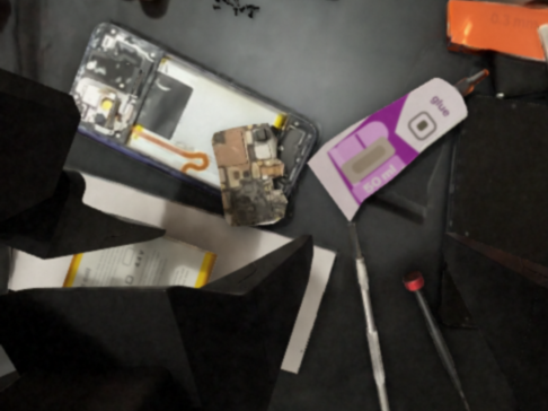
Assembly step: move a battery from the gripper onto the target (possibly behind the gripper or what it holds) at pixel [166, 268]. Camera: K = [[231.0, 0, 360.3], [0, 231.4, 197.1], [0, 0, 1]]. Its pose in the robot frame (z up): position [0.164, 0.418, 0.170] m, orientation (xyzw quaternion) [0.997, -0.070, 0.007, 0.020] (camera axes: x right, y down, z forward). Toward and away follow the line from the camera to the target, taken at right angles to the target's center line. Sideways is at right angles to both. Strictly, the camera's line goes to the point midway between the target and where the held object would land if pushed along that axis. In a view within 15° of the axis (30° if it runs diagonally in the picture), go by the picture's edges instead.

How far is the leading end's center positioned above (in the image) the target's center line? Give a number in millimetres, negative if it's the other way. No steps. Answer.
-1

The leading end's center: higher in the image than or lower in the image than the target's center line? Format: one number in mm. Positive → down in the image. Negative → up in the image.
1

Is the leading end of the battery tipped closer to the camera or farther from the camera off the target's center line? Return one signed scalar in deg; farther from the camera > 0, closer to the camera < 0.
-3

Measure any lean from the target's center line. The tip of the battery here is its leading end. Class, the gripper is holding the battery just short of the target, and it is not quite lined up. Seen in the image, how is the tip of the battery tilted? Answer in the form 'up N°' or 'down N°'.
down 8°

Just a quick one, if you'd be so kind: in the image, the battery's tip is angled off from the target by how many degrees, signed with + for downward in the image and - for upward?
+8°

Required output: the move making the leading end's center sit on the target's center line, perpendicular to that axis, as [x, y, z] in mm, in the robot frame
[0.6, 0.9, 0.0]

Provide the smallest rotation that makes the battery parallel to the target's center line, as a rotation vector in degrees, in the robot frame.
[7, 5, 0]

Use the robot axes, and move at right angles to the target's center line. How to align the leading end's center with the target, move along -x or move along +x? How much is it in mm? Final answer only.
1 mm +x

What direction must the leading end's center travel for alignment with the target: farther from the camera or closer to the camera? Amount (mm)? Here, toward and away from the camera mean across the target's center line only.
1 mm closer

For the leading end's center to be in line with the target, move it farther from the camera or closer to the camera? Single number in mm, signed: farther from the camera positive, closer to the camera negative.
-1
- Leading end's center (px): [138, 281]
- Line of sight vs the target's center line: 42°
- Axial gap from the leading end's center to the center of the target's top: 20 mm
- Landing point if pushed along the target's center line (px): [165, 269]
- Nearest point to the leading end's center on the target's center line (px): [139, 279]
